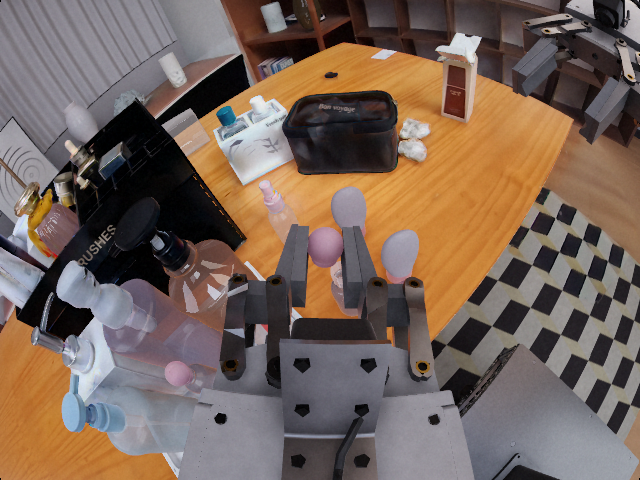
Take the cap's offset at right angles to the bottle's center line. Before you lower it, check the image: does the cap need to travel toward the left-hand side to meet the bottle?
No

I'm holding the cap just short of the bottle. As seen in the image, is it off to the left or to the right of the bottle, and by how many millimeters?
To the left, 8 mm

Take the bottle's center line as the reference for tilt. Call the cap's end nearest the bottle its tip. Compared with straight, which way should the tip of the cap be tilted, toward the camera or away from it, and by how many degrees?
Away from the camera, 4°

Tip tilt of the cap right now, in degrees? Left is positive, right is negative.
+16°

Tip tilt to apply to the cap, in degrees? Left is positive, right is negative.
-16°

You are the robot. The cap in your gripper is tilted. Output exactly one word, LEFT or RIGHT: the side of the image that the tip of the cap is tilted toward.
LEFT

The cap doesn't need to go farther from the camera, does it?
Yes, it does.
